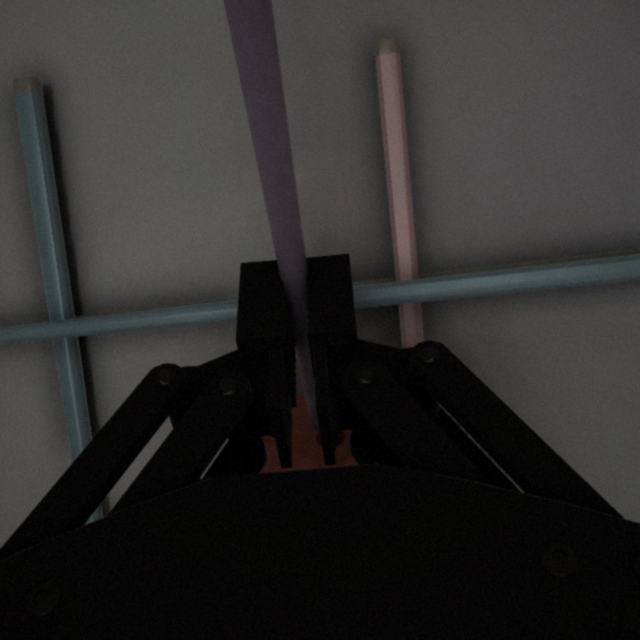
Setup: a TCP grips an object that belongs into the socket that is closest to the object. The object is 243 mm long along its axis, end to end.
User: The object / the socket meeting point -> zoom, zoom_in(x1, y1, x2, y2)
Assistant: zoom_in(230, 320, 380, 470)
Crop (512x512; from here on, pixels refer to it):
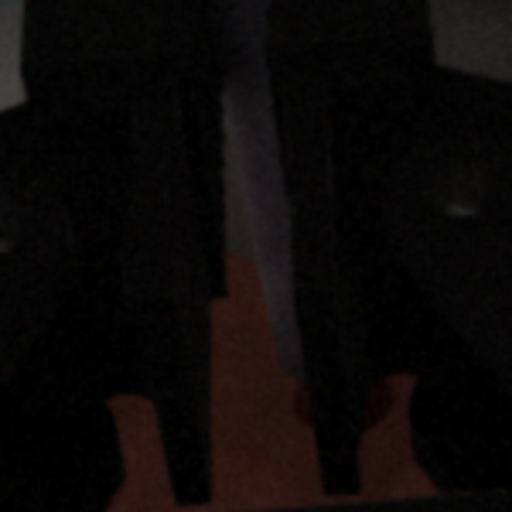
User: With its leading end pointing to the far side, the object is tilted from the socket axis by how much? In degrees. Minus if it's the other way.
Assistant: 12
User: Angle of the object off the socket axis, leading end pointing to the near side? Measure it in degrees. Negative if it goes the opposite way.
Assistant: -12
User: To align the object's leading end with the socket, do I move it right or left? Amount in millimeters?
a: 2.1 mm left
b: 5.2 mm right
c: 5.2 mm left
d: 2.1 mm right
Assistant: d
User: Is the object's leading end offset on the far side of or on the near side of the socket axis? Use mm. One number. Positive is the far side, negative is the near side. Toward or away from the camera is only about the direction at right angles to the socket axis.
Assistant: 2.0
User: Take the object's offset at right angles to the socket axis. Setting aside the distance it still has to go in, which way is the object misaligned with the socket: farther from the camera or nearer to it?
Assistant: Farther
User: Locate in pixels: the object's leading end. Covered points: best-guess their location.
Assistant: (306, 365)
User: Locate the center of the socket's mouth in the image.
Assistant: (343, 398)
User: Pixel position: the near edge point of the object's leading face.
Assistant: (309, 388)
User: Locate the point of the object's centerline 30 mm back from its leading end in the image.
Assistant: (258, 83)
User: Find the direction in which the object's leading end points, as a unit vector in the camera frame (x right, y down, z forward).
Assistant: [0.09, 0.64, 0.76]
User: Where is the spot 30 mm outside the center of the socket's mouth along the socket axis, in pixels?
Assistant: (291, 39)
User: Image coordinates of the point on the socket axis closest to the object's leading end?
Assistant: (341, 381)
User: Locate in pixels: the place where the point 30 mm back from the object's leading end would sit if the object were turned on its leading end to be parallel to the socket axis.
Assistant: (250, 4)
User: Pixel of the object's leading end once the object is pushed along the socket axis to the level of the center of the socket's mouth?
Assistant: (308, 381)
